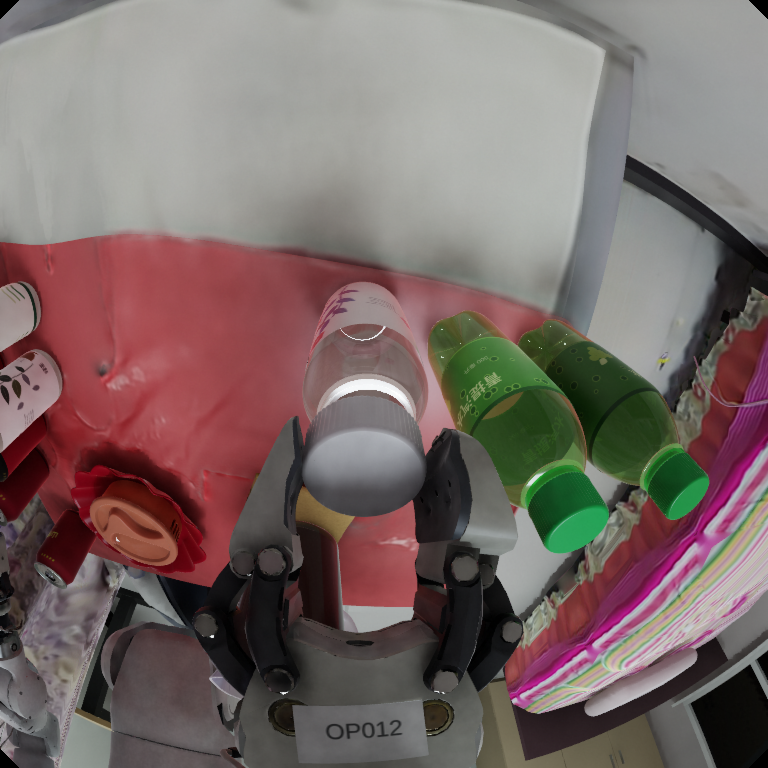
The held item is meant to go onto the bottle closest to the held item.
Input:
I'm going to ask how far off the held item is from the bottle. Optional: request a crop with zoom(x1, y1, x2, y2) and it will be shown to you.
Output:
zoom(280, 310, 480, 510)
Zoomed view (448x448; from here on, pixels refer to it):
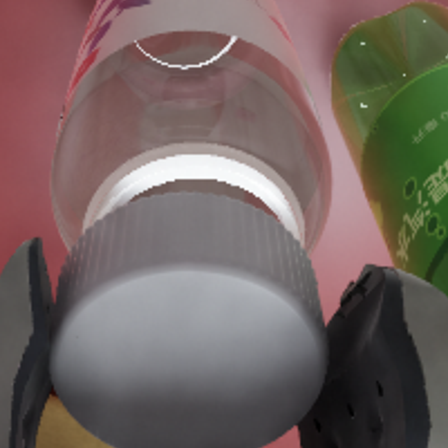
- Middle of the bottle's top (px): [194, 262]
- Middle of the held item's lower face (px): [187, 302]
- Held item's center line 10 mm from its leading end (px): [187, 342]
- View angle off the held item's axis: 38°
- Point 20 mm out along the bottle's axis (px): [197, 328]
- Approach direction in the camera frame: [-0.06, -0.46, 0.88]
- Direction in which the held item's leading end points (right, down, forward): [-0.05, -0.48, 0.87]
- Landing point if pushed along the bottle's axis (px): [185, 231]
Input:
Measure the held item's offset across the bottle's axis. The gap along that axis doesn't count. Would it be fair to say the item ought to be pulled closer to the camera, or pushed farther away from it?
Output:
pushed
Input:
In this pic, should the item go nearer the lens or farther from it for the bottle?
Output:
Farther
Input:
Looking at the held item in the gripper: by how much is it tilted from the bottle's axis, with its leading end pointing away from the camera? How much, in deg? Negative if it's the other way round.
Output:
-1
